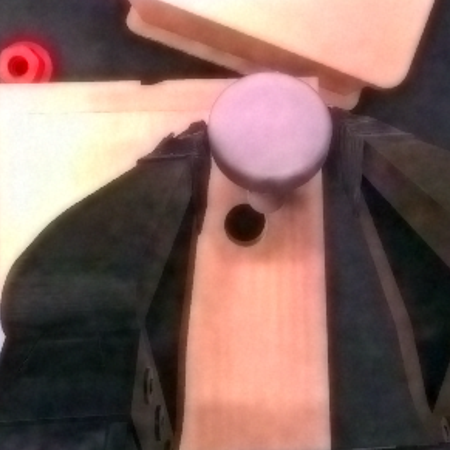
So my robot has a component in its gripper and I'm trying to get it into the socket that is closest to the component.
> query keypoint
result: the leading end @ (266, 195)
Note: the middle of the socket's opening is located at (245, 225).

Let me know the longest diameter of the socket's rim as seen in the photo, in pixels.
43
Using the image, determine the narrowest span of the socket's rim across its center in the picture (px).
43
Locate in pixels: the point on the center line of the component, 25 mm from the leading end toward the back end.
(267, 167)
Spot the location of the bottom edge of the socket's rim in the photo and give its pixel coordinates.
(245, 246)
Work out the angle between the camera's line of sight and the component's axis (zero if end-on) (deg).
21
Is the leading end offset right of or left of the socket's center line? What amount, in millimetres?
7.2 mm right
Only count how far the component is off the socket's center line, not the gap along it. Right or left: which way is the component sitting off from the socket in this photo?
right
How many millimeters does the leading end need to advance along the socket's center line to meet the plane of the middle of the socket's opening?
Unclear when looking along the axis: probably 0 to 19 mm. A side view would settle it.
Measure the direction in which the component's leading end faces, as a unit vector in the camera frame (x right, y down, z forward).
[0.04, 0.48, 0.88]
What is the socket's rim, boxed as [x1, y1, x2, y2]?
[224, 203, 267, 246]
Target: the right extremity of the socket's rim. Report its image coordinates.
(267, 225)
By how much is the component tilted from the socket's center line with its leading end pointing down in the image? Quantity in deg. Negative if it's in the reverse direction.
26
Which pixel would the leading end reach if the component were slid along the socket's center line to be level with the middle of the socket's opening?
(264, 193)
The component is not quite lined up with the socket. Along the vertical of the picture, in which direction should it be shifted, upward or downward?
Downward
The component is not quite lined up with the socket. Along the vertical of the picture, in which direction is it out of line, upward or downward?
Upward
